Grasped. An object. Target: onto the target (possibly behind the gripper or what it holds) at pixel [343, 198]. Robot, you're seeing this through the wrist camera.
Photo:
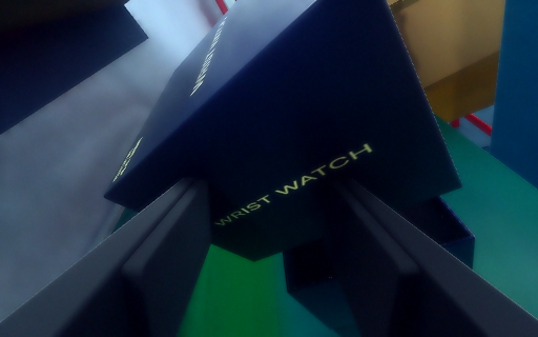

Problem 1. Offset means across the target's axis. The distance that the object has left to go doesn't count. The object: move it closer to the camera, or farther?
Closer
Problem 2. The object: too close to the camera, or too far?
Too far
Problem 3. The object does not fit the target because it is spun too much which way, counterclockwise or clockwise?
clockwise
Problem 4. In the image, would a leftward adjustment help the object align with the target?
No
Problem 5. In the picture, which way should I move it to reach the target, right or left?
right
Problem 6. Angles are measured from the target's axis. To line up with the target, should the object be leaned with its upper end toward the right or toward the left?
Its upper end should be leaned toward the right.
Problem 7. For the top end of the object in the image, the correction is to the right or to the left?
right
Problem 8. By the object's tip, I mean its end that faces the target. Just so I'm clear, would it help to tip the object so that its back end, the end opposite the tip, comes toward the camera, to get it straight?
No
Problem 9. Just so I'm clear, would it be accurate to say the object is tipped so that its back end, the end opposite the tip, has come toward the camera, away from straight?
Yes
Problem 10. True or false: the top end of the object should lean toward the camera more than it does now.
False
